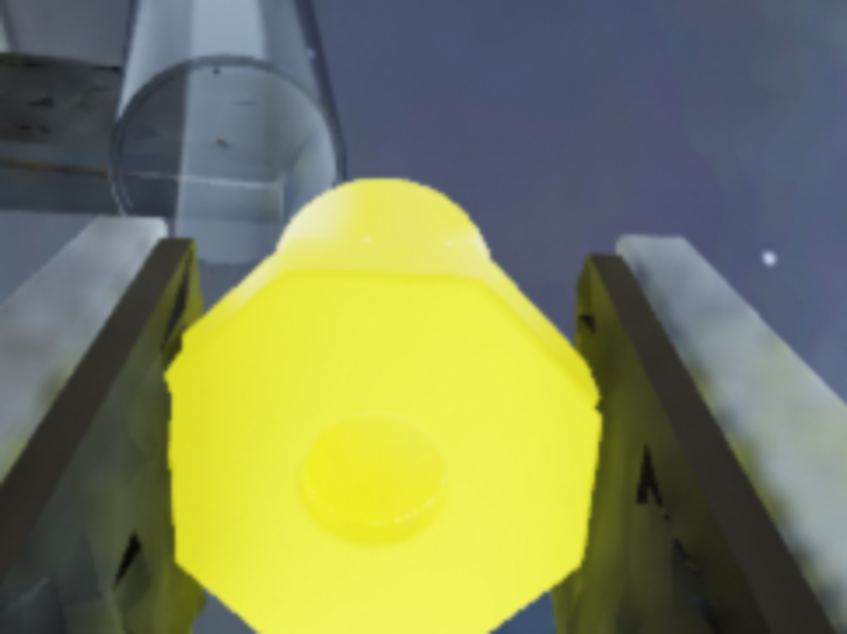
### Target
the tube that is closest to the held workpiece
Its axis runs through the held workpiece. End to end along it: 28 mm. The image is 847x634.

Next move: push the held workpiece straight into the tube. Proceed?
Not yet. Swing the held workpiece's rear end 7° to the right and 9° away from the viewer, pivoting on its leading end. Move the held workpiece 10.3 mm to the left and 3.5 mm toward the viewer. Then guide it straight in.
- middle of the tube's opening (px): x=229, y=171
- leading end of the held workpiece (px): x=382, y=283
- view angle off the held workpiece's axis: 21°
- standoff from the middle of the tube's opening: 14.6 mm
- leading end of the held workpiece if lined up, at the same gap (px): x=233, y=260
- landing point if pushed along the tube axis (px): x=361, y=194
